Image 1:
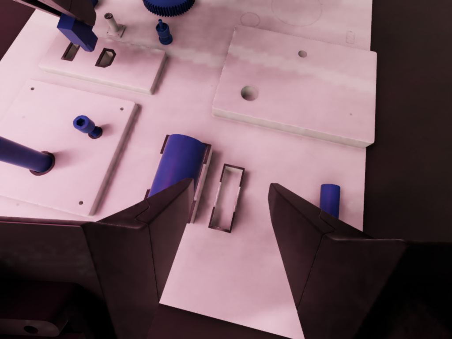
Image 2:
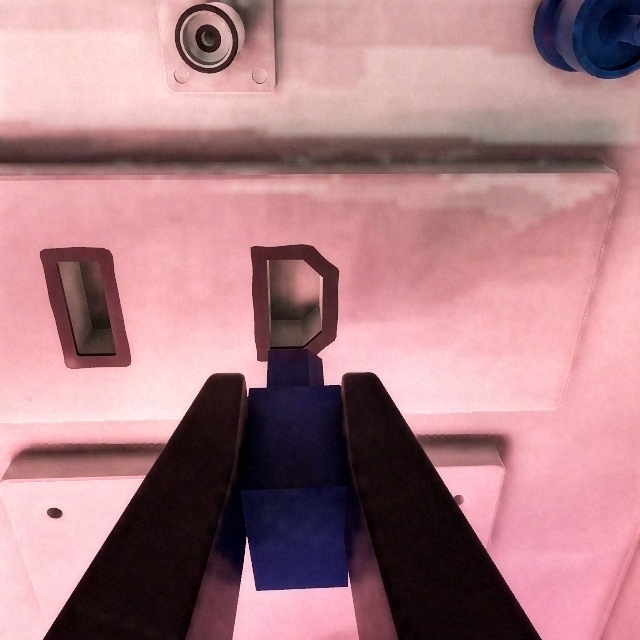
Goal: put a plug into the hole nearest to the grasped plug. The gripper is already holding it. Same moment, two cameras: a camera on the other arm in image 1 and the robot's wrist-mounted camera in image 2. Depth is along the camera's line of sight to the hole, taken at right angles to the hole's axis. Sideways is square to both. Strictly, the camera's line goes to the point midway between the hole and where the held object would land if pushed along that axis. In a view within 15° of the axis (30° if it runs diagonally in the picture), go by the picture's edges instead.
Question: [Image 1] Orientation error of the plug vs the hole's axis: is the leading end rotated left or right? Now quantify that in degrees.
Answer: 6.2 deg right
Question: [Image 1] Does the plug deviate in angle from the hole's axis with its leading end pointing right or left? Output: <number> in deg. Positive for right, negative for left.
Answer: 6.2
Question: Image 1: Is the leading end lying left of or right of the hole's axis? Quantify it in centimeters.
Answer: 0.3 cm left
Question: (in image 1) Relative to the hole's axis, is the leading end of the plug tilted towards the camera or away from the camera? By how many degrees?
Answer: 4.3 deg away
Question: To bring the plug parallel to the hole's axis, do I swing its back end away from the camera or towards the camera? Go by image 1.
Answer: Away
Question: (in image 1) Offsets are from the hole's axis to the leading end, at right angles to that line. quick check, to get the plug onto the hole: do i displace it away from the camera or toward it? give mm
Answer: away from the camera, 3 mm
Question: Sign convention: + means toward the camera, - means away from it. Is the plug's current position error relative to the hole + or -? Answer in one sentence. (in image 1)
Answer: The error is +.
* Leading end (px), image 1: (91, 43)
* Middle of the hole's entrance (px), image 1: (106, 58)
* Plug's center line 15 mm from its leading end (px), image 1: (79, 29)
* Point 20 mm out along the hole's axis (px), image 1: (94, 40)
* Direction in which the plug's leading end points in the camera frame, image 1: [0.02, 0.15, 0.99]
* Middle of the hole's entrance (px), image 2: (295, 306)
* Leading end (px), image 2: (297, 390)
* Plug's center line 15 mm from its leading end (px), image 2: (297, 467)
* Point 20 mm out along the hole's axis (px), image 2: (297, 367)
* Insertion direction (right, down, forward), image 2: [-0.05, -0.49, 0.87]
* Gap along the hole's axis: 2.0 cm
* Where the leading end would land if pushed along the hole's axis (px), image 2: (295, 326)
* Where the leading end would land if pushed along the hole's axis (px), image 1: (104, 61)
